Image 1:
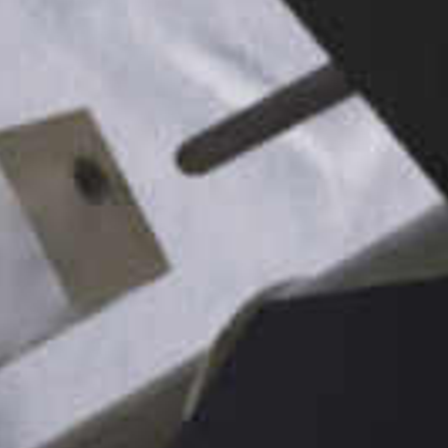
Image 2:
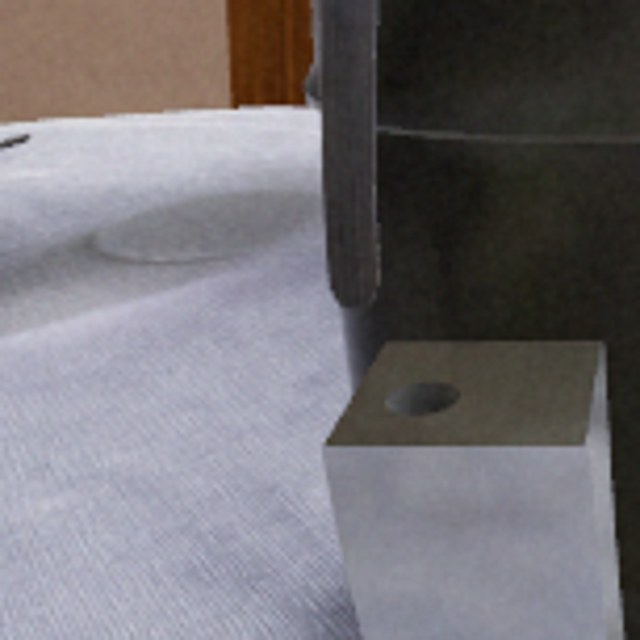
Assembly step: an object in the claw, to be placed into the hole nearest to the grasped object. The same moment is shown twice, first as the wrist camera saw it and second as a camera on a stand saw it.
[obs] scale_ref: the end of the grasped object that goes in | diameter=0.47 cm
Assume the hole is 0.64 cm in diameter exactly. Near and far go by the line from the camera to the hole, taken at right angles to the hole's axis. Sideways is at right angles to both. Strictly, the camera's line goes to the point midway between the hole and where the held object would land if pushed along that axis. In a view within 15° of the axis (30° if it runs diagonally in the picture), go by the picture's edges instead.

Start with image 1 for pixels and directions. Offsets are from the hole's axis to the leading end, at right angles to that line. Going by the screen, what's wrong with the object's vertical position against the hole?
It's low
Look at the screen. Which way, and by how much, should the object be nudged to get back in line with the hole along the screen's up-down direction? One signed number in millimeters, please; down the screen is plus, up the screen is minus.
-3.3 mm
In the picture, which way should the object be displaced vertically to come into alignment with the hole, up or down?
Up
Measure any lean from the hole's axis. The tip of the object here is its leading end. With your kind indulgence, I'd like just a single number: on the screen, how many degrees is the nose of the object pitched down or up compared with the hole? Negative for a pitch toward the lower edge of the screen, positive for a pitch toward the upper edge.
+2°
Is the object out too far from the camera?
Yes
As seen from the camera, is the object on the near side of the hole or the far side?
far
